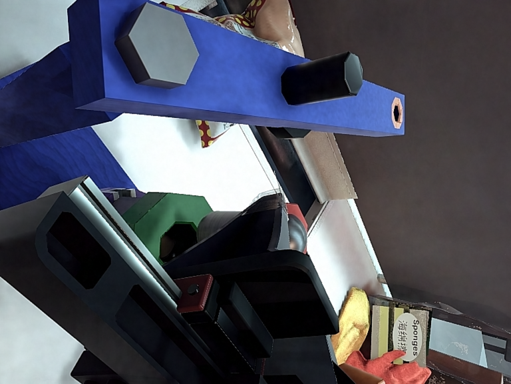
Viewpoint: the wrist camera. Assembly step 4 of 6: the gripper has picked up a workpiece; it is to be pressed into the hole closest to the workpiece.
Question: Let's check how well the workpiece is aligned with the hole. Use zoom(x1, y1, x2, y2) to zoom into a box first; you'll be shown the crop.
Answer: zoom(100, 130, 320, 350)
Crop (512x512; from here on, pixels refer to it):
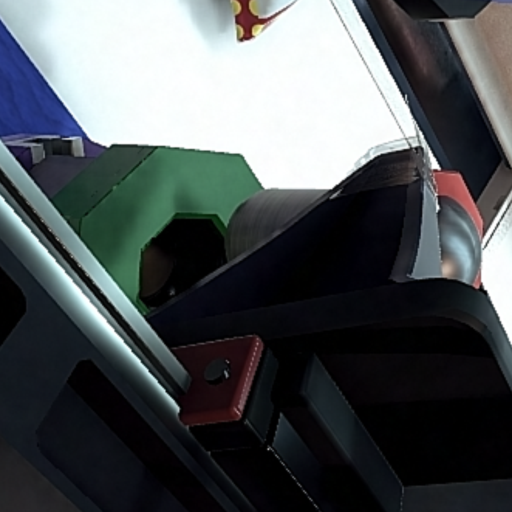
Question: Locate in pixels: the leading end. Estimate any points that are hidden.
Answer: (256, 239)
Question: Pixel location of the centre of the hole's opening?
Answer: (190, 272)
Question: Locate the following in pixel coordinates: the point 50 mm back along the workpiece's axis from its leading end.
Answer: (429, 252)
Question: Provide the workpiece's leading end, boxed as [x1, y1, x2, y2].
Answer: [222, 194, 288, 286]
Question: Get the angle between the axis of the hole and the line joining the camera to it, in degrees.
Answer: 37°
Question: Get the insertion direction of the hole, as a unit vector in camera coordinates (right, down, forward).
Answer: [-0.74, -0.03, 0.67]
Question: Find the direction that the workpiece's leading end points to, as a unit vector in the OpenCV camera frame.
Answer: [-0.78, 0.03, 0.63]
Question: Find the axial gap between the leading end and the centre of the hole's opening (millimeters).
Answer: 18.3 mm
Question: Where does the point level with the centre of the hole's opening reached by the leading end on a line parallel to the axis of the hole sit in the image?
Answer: (210, 231)
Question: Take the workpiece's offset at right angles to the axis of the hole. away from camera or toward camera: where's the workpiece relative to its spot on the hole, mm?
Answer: away from camera, 3.1 mm
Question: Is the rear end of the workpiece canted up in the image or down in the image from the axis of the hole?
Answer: up
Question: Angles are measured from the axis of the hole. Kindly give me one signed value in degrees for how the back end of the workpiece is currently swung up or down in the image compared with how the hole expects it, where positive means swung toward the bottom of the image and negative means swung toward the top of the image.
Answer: -4°
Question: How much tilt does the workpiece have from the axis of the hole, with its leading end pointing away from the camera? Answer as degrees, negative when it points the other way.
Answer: -2
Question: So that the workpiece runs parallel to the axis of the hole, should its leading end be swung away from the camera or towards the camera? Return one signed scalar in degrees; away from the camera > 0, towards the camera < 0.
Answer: +2
